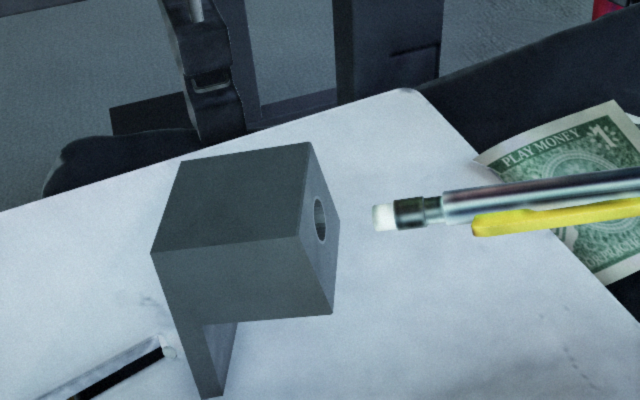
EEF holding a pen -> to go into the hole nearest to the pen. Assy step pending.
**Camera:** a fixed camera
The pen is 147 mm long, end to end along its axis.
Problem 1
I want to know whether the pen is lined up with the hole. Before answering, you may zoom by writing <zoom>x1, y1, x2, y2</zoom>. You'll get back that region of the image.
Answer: <zoom>270, 120, 510, 360</zoom>
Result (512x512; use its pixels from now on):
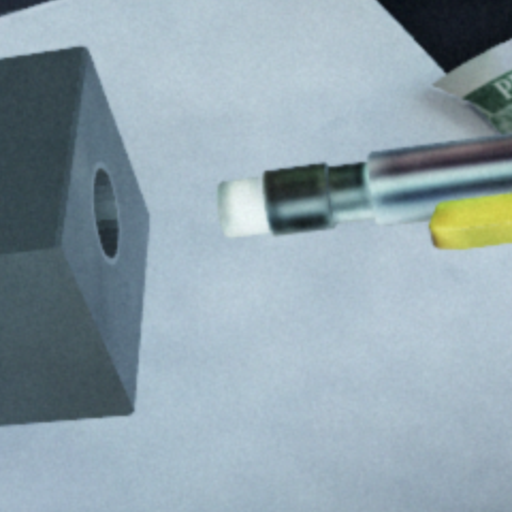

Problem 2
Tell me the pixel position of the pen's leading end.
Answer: [221, 210]

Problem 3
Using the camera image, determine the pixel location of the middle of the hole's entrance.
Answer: [106, 213]

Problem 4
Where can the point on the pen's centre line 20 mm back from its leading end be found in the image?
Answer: [406, 186]

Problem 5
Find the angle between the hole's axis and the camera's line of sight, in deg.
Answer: 75.5

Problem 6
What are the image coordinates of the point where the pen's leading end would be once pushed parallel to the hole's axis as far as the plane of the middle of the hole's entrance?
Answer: [110, 223]

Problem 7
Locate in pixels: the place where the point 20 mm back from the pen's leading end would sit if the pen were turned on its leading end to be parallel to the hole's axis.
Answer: [406, 188]

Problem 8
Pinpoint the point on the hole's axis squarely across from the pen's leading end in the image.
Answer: [217, 199]

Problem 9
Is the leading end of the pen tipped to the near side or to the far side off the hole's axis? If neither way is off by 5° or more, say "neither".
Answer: neither
